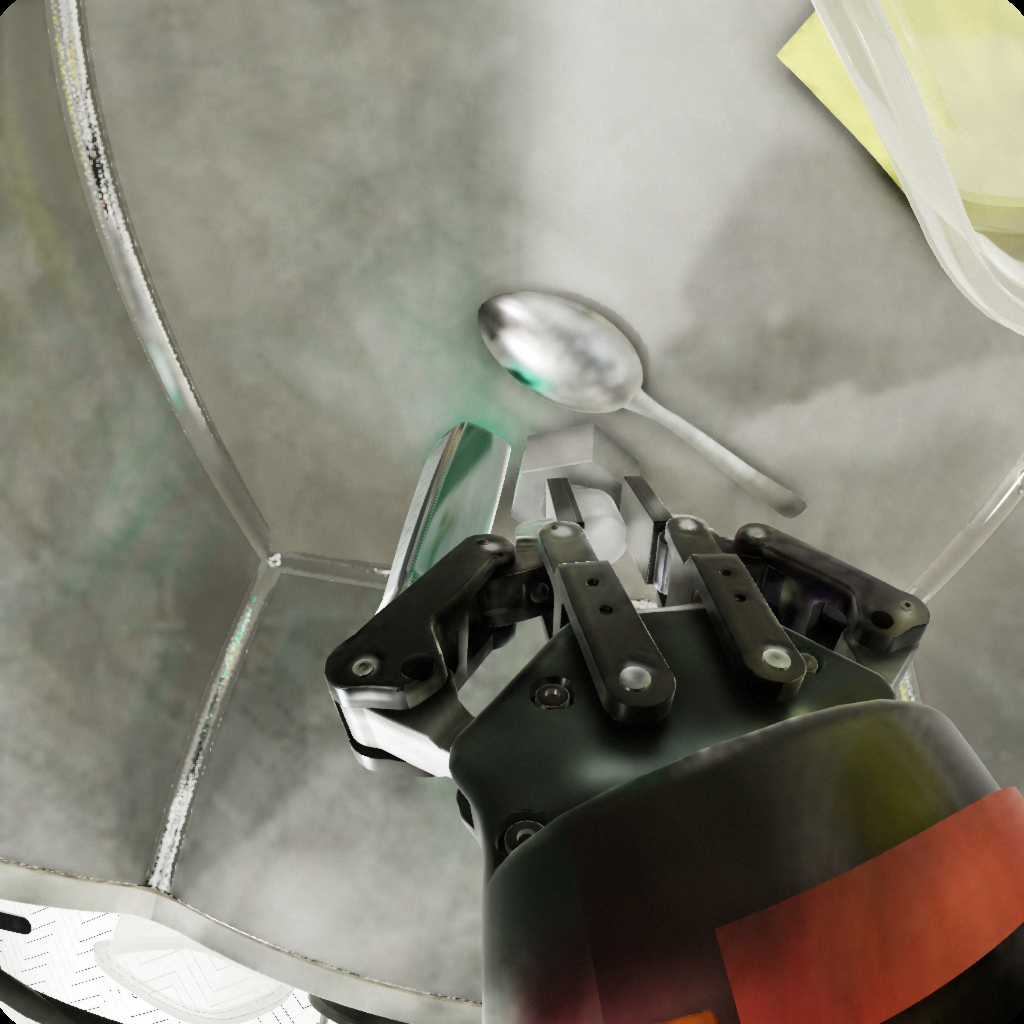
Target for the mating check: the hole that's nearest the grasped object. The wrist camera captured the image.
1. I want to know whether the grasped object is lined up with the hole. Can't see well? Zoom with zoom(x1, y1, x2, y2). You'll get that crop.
zoom(510, 420, 680, 590)
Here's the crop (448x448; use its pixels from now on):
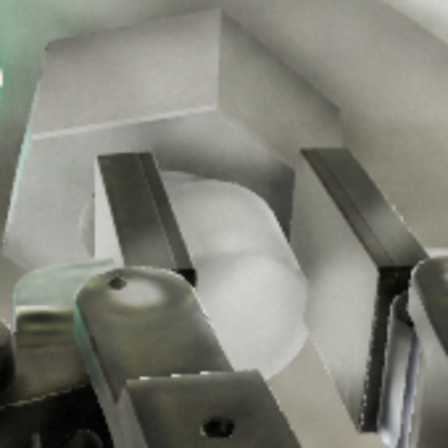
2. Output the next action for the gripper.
Tilt the grasped object's tail end 14° left and 17° away from the camera, pivoting on its leading end. Move the grasped object 4.8 mm left and 1.4 mm away from the camera. Then slide it straight in.
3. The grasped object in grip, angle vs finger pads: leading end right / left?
left
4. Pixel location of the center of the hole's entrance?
(167, 233)
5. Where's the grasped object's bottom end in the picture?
(199, 252)
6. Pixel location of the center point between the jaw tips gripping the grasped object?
(217, 230)
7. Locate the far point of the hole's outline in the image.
(164, 289)
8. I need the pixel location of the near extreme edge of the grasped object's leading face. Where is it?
(198, 180)
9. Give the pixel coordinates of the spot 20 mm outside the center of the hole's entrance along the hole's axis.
(158, 345)
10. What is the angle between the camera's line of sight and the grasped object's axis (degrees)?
35
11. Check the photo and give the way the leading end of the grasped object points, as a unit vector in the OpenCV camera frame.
[-0.09, -0.53, 0.85]
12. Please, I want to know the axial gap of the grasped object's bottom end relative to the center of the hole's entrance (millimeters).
4.4
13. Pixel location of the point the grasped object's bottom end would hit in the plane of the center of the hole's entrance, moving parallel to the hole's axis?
(201, 229)
